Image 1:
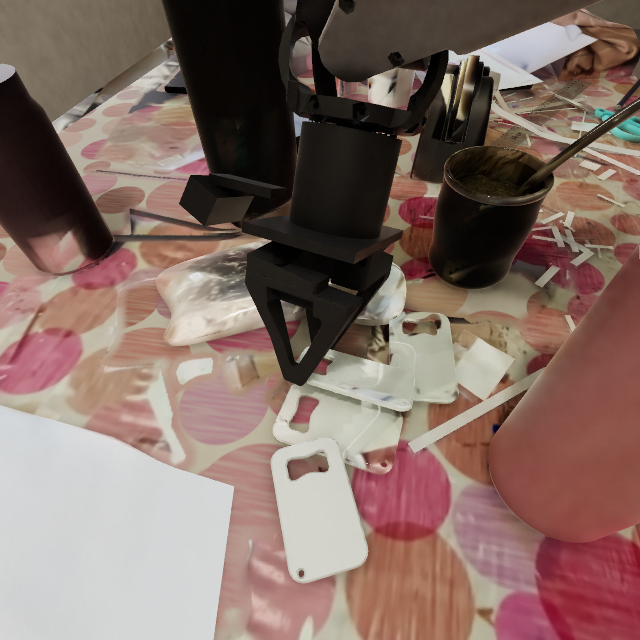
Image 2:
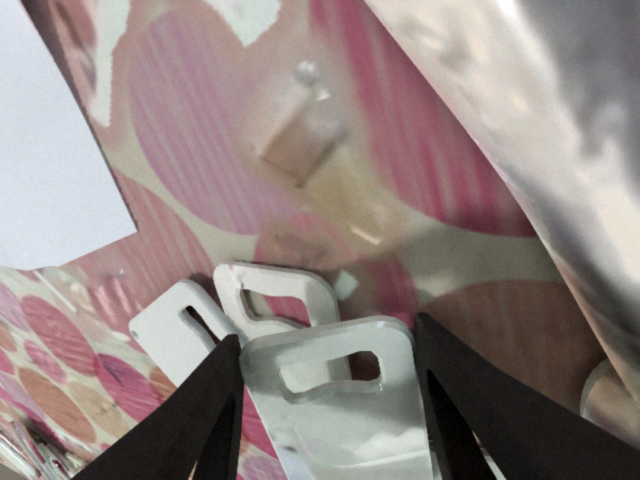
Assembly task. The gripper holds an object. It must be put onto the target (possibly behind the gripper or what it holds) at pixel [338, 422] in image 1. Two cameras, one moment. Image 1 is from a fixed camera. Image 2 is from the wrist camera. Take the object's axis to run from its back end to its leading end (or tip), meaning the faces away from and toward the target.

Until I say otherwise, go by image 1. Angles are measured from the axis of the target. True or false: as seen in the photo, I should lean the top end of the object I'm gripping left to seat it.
True

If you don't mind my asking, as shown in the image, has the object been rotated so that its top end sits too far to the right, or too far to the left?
Its top end sits 9° too far to the right.

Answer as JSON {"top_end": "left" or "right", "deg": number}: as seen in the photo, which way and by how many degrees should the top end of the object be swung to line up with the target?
{"top_end": "left", "deg": 9}

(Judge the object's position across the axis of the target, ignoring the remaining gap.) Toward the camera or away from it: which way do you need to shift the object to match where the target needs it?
Toward

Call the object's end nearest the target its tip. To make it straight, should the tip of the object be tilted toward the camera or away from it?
The tip should be tilted 26° away from the camera.

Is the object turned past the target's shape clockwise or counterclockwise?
counterclockwise

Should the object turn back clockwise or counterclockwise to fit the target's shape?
clockwise

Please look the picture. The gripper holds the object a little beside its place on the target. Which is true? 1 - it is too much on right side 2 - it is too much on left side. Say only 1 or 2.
1
